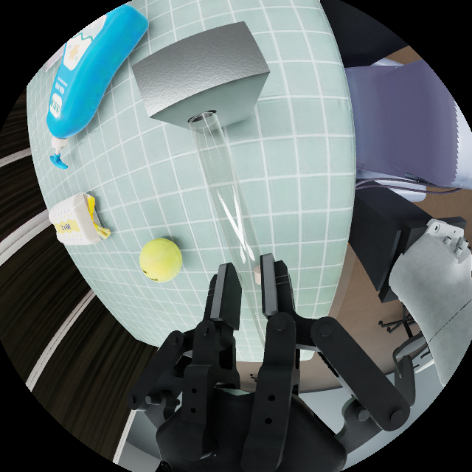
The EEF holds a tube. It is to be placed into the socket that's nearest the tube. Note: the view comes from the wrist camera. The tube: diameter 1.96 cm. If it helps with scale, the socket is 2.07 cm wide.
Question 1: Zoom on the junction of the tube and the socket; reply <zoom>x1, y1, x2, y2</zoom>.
<zoom>150, 70, 280, 200</zoom>
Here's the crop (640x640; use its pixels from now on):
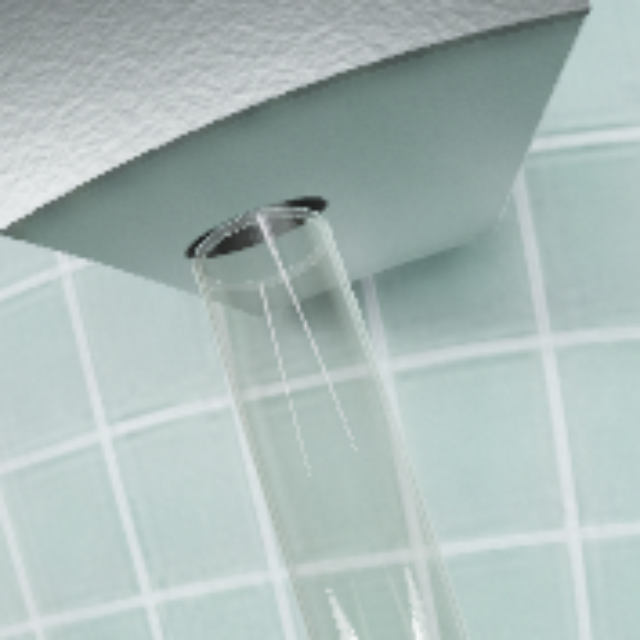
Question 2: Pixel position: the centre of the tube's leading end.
[261, 247]
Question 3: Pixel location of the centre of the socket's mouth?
[256, 228]
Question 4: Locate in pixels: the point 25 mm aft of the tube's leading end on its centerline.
[312, 401]
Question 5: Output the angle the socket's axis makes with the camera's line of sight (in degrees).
76 degrees
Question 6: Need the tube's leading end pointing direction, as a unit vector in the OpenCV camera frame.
[-0.31, -0.94, -0.12]
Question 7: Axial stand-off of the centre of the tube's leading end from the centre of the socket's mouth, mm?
3 mm
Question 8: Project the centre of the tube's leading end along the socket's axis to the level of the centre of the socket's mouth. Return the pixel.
[253, 227]
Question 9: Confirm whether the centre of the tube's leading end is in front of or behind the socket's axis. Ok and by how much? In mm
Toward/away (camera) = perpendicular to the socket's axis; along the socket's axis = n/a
Unclear from this view: probably between 4 mm in front and 6 mm behind. A closer look or another angle would help.
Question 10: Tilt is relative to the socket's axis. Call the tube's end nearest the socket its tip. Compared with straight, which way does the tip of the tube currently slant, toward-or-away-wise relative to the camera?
Away from the camera
